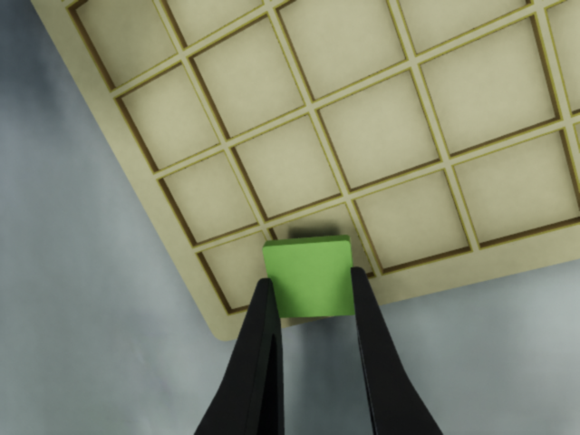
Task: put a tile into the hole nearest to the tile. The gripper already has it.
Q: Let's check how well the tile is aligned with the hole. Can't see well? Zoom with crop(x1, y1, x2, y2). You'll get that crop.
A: crop(230, 160, 410, 340)
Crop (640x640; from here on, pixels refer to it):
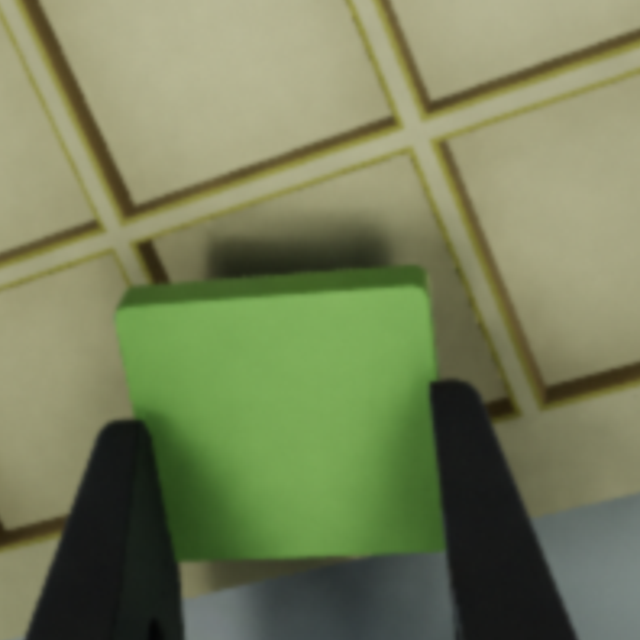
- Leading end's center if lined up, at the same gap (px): (298, 389)
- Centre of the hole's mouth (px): (323, 328)
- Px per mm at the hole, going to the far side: 9.8
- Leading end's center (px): (291, 407)
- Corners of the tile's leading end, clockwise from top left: (119, 285), (428, 261), (456, 524), (170, 536)
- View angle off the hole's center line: 28°
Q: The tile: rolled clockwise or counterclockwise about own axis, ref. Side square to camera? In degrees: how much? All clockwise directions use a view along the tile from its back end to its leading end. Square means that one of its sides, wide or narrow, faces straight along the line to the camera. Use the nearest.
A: Counterclockwise, 16°
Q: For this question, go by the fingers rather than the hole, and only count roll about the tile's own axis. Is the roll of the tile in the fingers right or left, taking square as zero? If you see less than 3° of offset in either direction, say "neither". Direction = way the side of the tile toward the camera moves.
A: neither
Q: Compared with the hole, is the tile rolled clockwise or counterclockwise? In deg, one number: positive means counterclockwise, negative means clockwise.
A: -16
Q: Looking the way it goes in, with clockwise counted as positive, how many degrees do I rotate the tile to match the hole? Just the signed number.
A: -16
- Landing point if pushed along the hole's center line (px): (317, 344)
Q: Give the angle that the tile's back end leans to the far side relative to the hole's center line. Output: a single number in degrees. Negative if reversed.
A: 1
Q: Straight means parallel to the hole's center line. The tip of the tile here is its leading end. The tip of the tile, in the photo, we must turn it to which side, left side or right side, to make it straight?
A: right
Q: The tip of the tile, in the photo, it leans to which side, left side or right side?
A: left
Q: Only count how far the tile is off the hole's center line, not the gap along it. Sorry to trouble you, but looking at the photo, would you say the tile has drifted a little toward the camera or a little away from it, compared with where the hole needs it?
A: away
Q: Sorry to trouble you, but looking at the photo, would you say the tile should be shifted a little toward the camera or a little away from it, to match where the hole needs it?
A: toward
